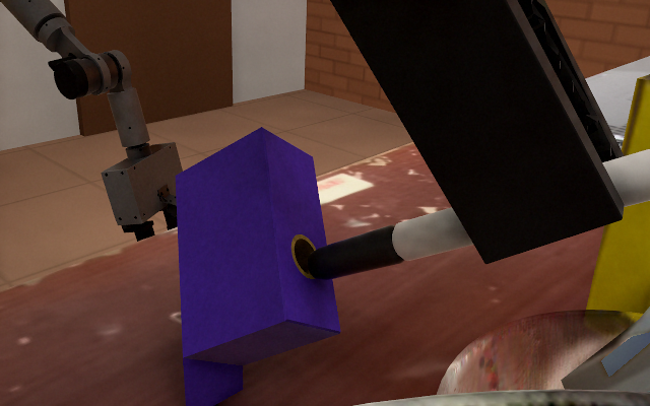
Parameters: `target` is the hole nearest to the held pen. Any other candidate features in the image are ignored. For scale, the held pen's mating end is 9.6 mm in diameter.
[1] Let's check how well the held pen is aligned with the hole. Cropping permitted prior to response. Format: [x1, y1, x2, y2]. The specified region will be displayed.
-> [260, 170, 410, 320]
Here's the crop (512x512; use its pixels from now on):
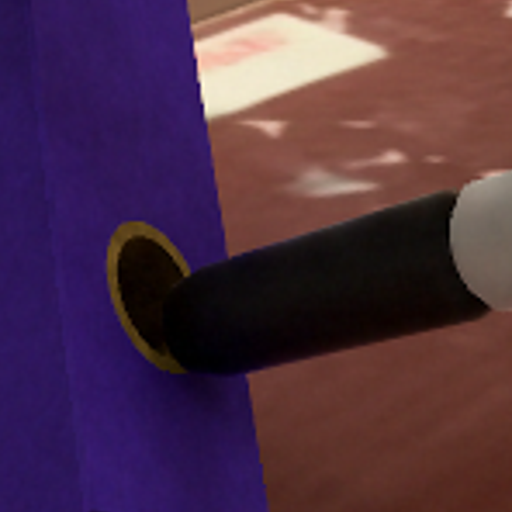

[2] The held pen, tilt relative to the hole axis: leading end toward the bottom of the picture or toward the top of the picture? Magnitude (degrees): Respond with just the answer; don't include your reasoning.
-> 5° up

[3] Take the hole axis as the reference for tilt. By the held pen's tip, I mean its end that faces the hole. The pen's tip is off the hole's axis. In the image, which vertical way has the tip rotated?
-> Up

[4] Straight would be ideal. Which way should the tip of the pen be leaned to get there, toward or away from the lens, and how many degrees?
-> Toward the lens, 6°
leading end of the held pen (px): (183, 330)
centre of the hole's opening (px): (157, 296)
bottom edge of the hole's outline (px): (181, 357)
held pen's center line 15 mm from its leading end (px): (333, 289)
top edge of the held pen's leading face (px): (168, 283)
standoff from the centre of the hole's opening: 0.7 mm
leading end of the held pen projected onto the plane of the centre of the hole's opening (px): (176, 333)
